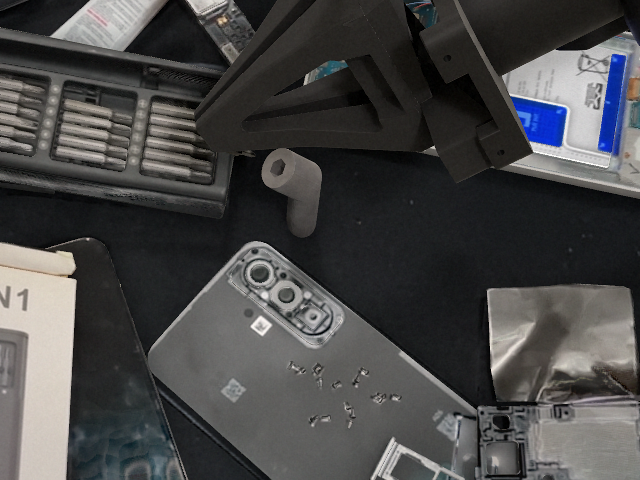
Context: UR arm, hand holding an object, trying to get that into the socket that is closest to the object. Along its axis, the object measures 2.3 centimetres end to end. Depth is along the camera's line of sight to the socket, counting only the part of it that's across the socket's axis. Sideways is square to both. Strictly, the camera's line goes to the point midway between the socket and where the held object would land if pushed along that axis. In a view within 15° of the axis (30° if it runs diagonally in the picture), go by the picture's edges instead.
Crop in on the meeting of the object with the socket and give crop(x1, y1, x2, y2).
crop(220, 110, 320, 210)
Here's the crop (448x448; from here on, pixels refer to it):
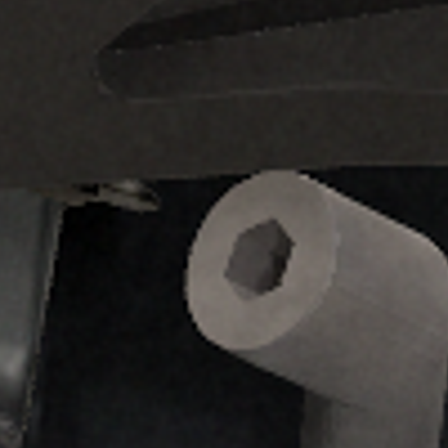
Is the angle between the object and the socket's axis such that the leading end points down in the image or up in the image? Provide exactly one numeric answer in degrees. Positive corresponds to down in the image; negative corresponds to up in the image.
-5
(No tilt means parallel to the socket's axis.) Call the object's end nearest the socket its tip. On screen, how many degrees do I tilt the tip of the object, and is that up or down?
5°, down
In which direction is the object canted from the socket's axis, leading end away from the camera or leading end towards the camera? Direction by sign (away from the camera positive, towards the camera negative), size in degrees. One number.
5
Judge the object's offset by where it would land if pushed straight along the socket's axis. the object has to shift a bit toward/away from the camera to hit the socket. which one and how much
away, 4.0 mm
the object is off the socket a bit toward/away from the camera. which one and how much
toward, 4.0 mm
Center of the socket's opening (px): x=258, y=260
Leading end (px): x=155, y=203
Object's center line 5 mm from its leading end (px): x=117, y=190
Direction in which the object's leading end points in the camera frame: [0.58, 0.15, 0.80]
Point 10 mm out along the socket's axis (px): x=184, y=223
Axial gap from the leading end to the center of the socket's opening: 18.0 mm
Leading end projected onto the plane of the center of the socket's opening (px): x=291, y=270
